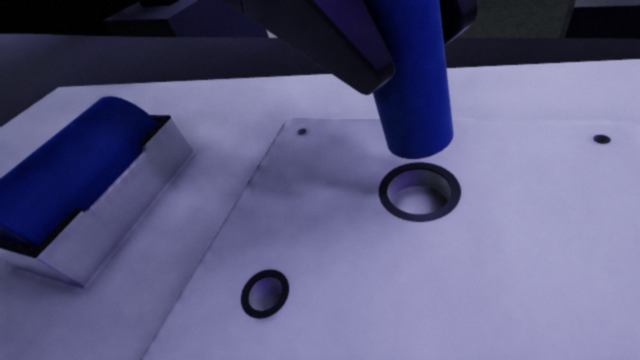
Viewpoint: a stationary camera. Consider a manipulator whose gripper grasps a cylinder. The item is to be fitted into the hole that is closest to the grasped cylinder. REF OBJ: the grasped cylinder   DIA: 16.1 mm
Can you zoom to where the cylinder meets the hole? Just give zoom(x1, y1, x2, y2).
zoom(190, 0, 550, 360)
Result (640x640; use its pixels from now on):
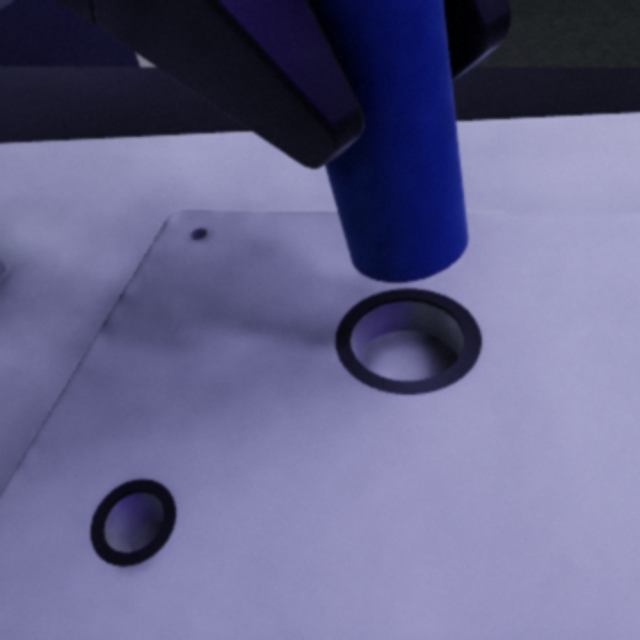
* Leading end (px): (407, 247)
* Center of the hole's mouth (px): (405, 337)
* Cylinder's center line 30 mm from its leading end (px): (366, 34)
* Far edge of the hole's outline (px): (405, 298)
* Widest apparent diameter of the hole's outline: 114 px
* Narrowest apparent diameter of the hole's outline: 82 px
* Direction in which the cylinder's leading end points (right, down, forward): [0.34, 0.70, 0.62]
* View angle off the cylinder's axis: 53°
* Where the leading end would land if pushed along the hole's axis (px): (409, 319)

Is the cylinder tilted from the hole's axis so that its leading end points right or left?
Right

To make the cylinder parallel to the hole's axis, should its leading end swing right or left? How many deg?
Left, 8°

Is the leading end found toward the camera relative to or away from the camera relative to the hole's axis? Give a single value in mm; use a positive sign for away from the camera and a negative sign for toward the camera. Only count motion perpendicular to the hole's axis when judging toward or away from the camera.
4

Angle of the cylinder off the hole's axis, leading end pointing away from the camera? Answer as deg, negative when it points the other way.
-3

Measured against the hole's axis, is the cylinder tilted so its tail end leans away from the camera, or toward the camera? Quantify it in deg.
Away, 3°
